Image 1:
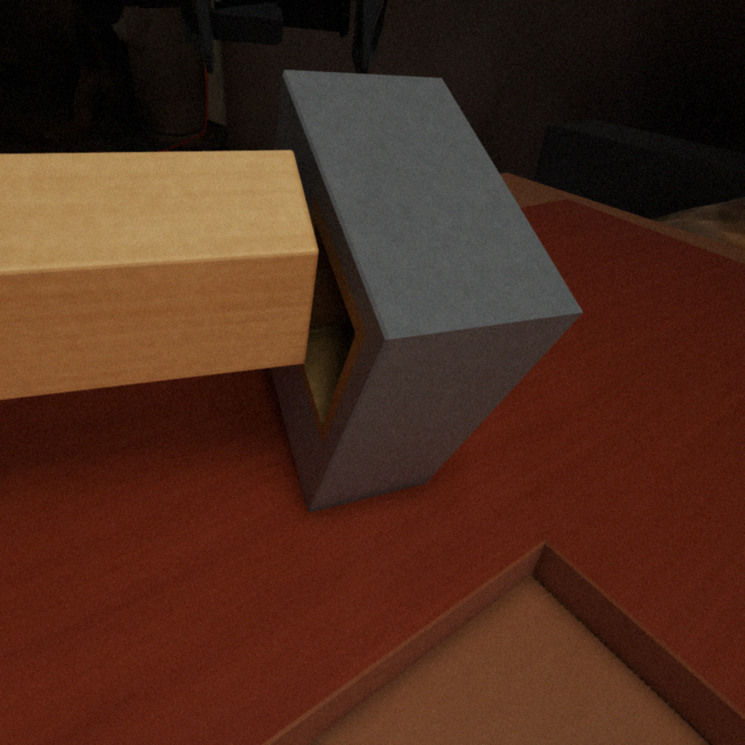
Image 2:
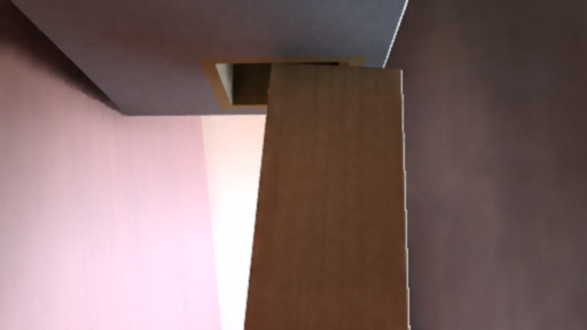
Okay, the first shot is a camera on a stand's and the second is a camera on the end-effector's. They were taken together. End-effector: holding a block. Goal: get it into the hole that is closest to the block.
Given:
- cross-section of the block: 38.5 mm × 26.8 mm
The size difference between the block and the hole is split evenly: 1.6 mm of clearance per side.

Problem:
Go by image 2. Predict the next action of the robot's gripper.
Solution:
Tilt the block's back end 4° to the right and 4° further from the camera, pivoting on its leading end. Move the block 16.4 mm to the left and 6.6 mm further from the camera. Then guide it straight in.
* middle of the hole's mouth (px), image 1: [319, 332]
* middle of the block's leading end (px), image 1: [300, 266]
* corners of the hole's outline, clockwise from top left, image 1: [315, 222], [355, 333], [322, 426], [293, 332]
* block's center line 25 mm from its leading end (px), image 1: [178, 274]
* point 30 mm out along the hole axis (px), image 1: [187, 349]
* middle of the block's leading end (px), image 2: [333, 88]
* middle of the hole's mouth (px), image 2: [284, 85]
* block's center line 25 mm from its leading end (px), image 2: [330, 159]
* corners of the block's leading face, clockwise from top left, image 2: [271, 61], [402, 67], [385, 111], [276, 106]
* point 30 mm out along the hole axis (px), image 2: [283, 169]
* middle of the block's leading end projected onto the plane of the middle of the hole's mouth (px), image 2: [332, 75]
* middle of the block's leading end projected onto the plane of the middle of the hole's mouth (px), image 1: [322, 264]
